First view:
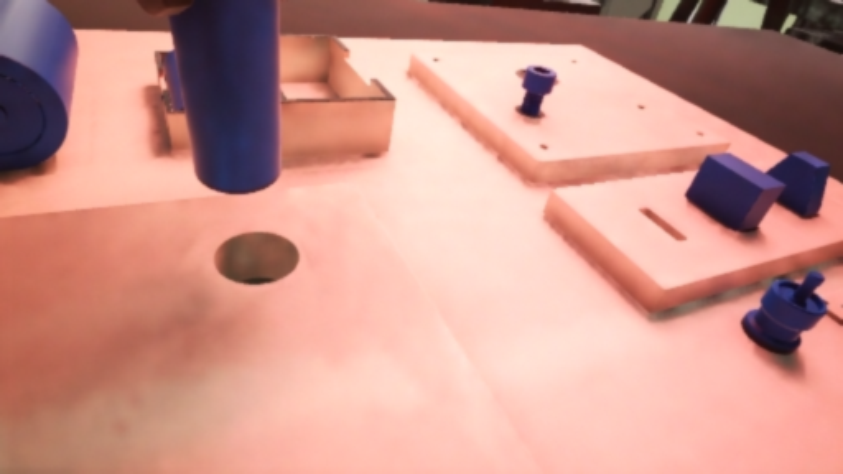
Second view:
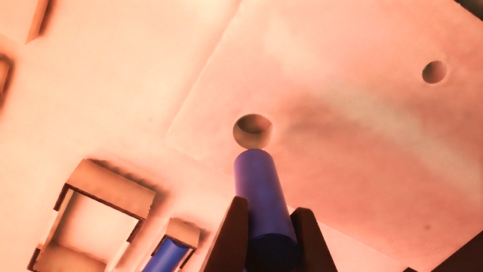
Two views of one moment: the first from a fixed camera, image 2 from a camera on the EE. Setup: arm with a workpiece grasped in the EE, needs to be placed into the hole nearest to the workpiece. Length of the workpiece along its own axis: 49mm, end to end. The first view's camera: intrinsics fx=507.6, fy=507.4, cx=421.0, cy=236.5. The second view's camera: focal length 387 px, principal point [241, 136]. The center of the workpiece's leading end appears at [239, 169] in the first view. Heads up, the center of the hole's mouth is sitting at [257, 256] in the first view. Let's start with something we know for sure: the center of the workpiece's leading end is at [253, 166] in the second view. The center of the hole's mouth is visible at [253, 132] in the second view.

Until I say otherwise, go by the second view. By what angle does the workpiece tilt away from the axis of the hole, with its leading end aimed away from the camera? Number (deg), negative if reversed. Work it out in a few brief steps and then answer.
Leading end at [253, 166]
30 mm back along its center line: [262, 214]
If it were straight, that would be at [252, 221]
The difference has a component of 6.9 px nearer to the camera
At about 2.47 px/mm, that's 6.9 / 2.47 = 2.8 mm
Its back end leans asin(2.8 / 30) = 5° that way, so its leading end points further from the camera
=> 5
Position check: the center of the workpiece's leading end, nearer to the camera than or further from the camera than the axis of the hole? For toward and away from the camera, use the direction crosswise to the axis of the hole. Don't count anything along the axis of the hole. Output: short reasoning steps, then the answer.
The second view: leading end at [253, 166], hole at [253, 132]
The first view: leading end at [239, 169], hole at [257, 256]
Let g be the gap along the axis, d the offset away from the second view's camera, and s the offset to the right in the second view
s ≈ 0.6 mm
In the second view it looks 12.9 mm out along the axis: 0.49 g + 0.87 d = 12.9
In the first view it looks 16.8 mm out along the axis: 0.77 g + 0.49 d - 0.41 s = 16.8
Solving: g = 19.8 mm, d = 3.7 mm
=> Further
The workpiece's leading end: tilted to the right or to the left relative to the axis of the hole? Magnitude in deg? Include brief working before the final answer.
Leading end at [253, 166]
30 mm back along its center line: [262, 214]
If it were straight, that would be at [252, 221]
The difference has a component of 10.3 px to the right
At about 3.24 px/mm, that's 10.3 / 3.24 = 3.2 mm
Its back end leans asin(3.2 / 30) = 6° that way, so its leading end points to the left
=> Left, 6°
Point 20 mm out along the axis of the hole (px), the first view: [254, 175]
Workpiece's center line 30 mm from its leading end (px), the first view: [225, 12]
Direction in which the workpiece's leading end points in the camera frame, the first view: [-0.18, 0.70, 0.70]
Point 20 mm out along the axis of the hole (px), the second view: [252, 158]
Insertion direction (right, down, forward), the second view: [0.05, -0.50, 0.87]
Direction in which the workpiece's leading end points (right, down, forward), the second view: [-0.06, -0.42, 0.91]
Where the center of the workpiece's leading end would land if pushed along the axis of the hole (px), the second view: [254, 139]
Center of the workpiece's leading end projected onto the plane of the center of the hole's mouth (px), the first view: [243, 249]
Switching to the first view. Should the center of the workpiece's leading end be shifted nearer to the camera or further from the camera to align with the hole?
Nearer
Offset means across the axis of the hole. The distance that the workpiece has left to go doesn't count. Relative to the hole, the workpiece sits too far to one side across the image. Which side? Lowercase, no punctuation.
left
